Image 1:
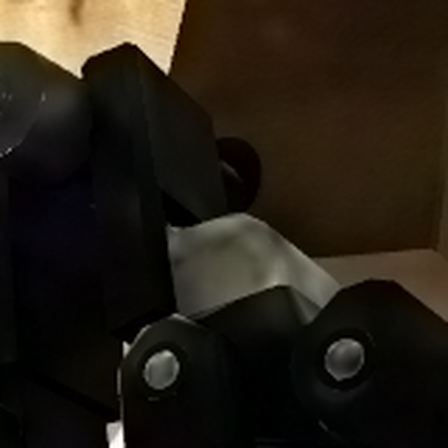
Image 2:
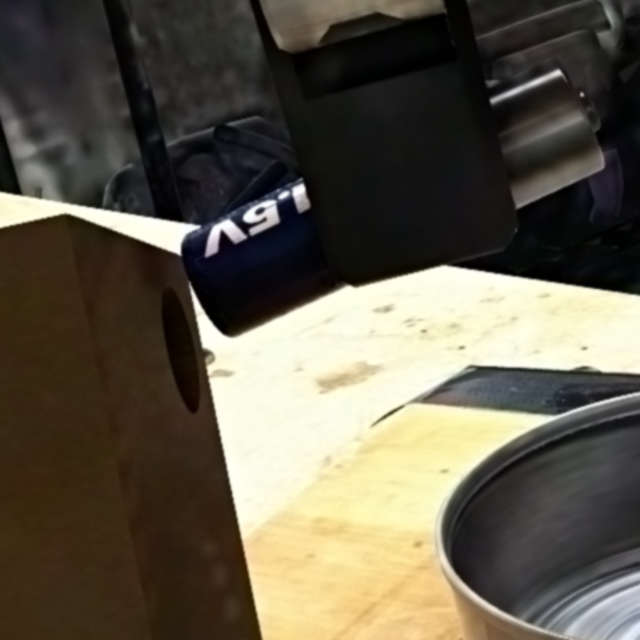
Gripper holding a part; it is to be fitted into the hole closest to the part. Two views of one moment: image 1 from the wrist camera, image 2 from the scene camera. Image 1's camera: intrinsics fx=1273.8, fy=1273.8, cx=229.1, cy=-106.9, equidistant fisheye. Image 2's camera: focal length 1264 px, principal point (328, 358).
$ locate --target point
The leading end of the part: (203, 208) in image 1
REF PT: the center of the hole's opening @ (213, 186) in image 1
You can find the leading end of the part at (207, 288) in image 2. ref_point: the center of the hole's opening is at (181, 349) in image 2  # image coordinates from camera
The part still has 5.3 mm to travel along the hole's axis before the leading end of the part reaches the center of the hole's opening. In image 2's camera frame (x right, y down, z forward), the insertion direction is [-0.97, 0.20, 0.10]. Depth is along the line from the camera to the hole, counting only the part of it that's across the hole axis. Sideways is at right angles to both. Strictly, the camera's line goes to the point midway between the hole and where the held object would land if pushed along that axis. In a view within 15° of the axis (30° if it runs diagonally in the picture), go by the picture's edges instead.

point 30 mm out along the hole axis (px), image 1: (91, 84)
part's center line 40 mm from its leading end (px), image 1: (38, 122)
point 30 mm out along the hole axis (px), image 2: (416, 299)
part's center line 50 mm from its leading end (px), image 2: (589, 108)
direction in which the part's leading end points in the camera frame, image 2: [-0.89, 0.40, 0.20]
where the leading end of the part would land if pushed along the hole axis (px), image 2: (165, 297)
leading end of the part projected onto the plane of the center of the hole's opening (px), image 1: (223, 224)
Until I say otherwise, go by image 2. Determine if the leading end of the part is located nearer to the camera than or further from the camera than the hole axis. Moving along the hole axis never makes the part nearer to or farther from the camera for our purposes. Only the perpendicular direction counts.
nearer
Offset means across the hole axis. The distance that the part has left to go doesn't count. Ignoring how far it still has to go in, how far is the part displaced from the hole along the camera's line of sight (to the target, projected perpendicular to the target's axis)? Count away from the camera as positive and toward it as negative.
-2.8 mm
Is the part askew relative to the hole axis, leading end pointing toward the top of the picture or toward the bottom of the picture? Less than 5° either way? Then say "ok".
down
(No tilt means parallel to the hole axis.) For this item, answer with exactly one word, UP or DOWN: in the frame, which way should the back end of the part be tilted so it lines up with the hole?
DOWN
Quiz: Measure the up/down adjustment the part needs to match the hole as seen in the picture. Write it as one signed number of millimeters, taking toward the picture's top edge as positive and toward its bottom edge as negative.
-6.7 mm
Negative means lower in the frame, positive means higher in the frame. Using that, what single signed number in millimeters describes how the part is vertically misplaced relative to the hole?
+6.7 mm
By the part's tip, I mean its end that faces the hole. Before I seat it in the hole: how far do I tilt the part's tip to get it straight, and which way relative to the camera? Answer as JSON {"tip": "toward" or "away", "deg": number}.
{"tip": "toward", "deg": 5.5}
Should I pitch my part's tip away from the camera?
No.
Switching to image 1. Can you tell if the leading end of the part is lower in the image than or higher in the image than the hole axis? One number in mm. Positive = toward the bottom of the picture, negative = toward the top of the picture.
3.4
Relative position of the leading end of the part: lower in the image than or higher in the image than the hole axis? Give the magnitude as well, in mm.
lower, 3.4 mm
